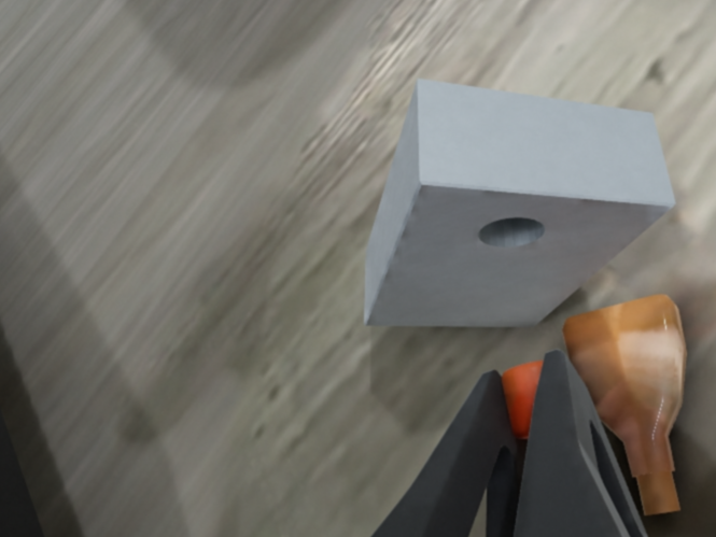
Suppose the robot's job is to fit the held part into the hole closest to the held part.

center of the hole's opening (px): [511, 233]
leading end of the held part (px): [529, 367]
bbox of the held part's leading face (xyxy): [500, 358, 558, 375]
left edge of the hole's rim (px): [478, 236]
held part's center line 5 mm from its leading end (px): [534, 391]
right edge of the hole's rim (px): [545, 229]
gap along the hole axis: 27.7 mm
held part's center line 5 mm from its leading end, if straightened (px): [532, 391]
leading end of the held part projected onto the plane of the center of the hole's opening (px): [516, 247]
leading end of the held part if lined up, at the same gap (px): [524, 358]
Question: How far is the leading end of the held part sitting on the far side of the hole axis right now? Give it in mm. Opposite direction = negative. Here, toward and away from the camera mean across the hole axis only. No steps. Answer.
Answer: 7.9
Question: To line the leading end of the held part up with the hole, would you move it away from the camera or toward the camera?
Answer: toward
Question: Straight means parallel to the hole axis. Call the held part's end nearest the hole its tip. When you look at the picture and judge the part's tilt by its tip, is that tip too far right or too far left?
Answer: The tip is too far left.
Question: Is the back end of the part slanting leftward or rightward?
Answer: It slants rightward.
